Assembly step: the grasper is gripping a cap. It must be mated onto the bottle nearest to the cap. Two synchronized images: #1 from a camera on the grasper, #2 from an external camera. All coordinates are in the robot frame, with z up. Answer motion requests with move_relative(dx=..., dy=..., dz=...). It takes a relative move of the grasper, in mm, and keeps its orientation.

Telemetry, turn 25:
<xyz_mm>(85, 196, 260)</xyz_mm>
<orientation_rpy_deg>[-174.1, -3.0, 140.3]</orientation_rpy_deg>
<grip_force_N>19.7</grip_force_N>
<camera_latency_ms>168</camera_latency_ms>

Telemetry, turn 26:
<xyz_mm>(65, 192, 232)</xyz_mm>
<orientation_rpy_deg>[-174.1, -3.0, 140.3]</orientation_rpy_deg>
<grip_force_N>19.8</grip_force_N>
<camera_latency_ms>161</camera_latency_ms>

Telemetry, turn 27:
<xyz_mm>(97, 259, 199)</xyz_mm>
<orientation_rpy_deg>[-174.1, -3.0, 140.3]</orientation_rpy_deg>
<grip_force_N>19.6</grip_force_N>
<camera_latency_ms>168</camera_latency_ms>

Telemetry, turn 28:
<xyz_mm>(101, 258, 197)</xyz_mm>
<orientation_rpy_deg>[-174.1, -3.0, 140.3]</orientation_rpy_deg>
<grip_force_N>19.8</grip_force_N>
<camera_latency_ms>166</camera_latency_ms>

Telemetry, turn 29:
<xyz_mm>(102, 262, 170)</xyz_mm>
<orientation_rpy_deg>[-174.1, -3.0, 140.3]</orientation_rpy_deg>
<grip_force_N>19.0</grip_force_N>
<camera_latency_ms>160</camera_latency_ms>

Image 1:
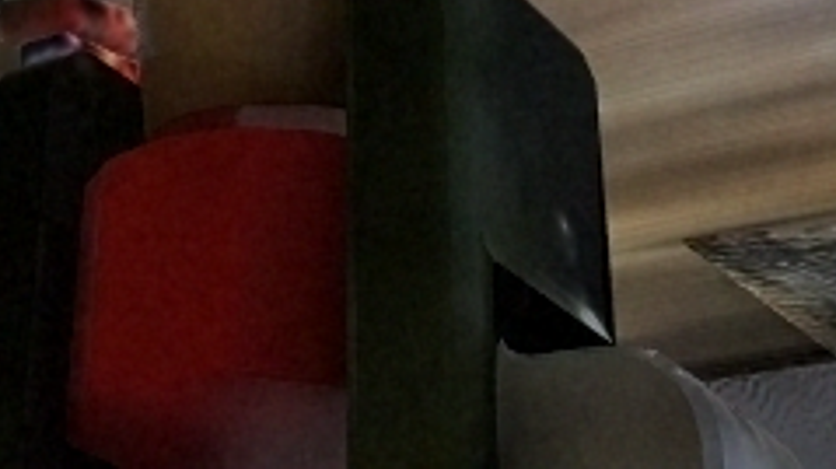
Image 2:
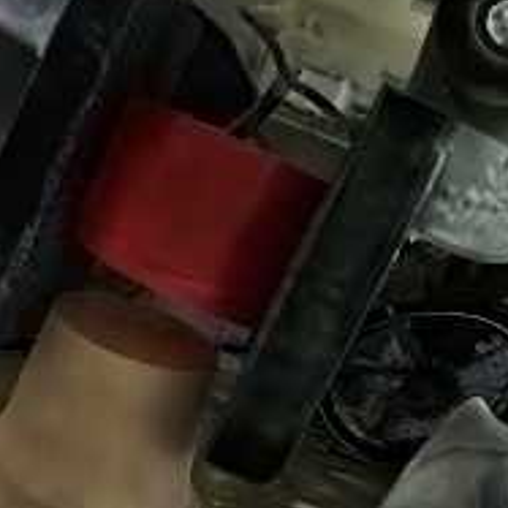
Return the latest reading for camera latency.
160 ms

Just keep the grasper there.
move_relative(dx=0, dy=0, dz=0)
